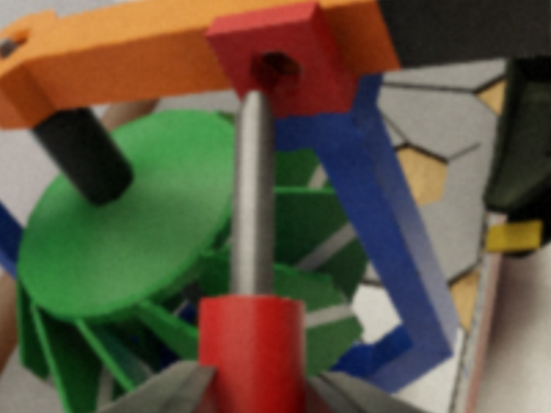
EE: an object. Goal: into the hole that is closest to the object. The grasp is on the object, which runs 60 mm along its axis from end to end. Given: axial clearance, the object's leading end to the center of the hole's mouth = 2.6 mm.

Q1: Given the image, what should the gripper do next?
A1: Tilt the object's tail end 20° left and 14° to the near side, pivoting on its leading end. Move the object 1.6 mm right and 3.4 mm to the near side. Then push it straight in.
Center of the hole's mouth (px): (276, 73)
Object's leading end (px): (255, 94)
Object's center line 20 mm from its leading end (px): (252, 220)
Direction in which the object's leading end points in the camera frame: [-0.01, -0.90, 0.44]
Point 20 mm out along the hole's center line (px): (233, 171)
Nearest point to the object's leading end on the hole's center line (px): (271, 85)
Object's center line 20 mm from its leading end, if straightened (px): (210, 194)
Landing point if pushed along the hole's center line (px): (260, 83)
